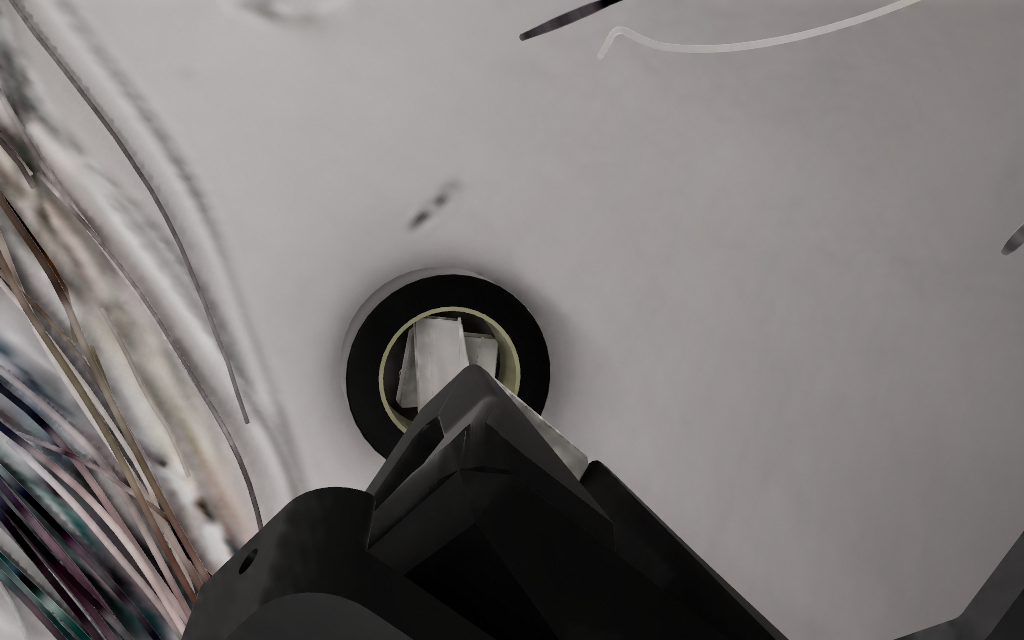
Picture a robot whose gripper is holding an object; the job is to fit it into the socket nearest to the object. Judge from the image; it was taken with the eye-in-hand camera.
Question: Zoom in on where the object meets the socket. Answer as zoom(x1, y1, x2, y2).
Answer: zoom(220, 220, 630, 630)
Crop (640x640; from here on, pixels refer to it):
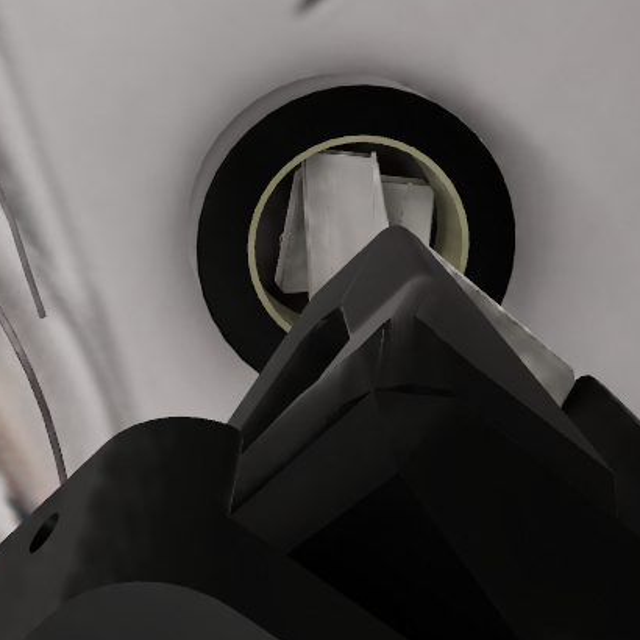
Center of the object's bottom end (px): (435, 363)
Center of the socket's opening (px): (360, 246)
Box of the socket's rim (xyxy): [254, 142, 462, 348]
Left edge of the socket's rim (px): (253, 251)
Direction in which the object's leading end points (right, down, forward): [-0.26, -0.19, 0.95]
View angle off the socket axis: 15.2 deg
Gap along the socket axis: 105.0 mm
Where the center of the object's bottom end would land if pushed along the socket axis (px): (304, 206)

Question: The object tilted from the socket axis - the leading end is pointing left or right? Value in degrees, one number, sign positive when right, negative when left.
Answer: -1.9

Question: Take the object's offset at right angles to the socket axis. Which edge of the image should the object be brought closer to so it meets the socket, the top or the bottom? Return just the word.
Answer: bottom

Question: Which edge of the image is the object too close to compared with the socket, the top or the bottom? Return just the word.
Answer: top
